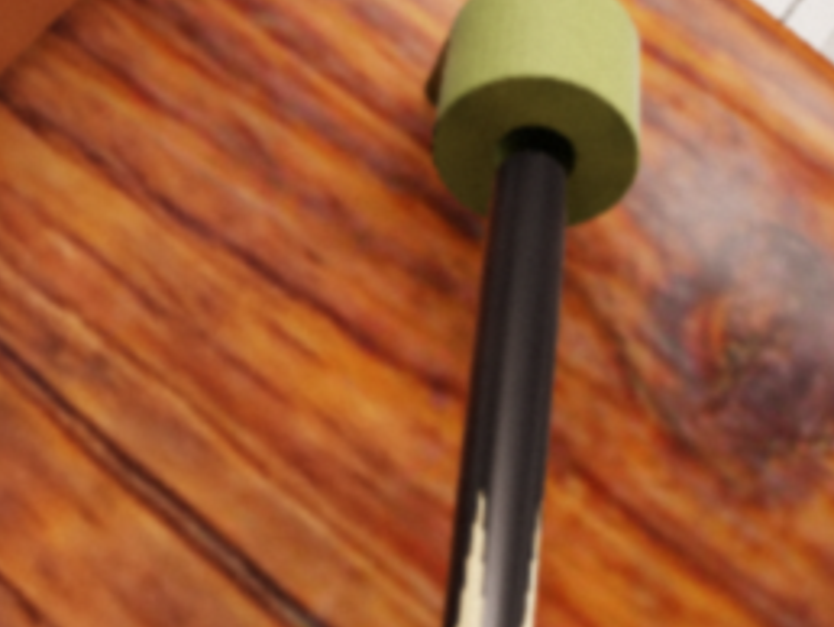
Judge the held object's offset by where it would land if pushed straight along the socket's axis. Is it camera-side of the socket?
Yes.
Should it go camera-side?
No.
